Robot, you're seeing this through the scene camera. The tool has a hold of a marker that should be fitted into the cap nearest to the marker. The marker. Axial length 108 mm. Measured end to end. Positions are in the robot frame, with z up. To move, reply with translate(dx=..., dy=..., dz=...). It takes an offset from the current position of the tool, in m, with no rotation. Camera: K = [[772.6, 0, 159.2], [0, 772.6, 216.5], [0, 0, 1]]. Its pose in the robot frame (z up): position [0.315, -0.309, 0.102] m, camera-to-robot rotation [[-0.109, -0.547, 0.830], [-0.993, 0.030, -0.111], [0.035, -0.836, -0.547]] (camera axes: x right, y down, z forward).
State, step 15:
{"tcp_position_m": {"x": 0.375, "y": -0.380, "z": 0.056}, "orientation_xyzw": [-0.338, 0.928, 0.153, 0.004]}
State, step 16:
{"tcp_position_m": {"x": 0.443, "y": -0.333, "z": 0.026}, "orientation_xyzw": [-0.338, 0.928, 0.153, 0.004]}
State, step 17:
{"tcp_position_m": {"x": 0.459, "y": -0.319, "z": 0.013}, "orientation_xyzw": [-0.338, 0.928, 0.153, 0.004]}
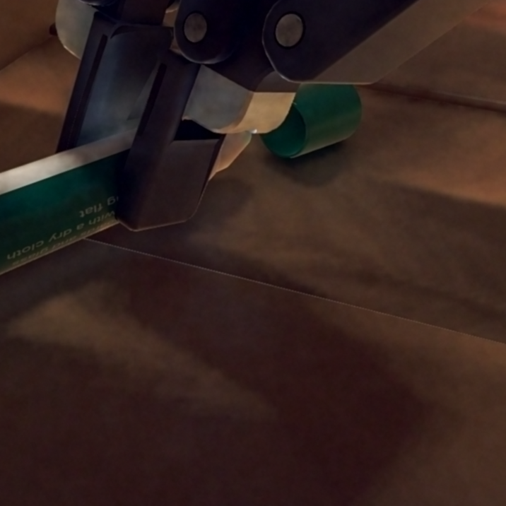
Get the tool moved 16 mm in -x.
translate(dx=-0.016, dy=0.000, dz=0.000)

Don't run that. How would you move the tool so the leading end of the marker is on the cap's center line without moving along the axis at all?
translate(dx=-0.004, dy=-0.003, dz=-0.001)

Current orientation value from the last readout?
[-0.338, 0.928, 0.153, 0.004]

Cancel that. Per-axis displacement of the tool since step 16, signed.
{"x": 0.016, "y": 0.014, "z": -0.013}

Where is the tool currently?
{"x": 0.459, "y": -0.319, "z": 0.013}
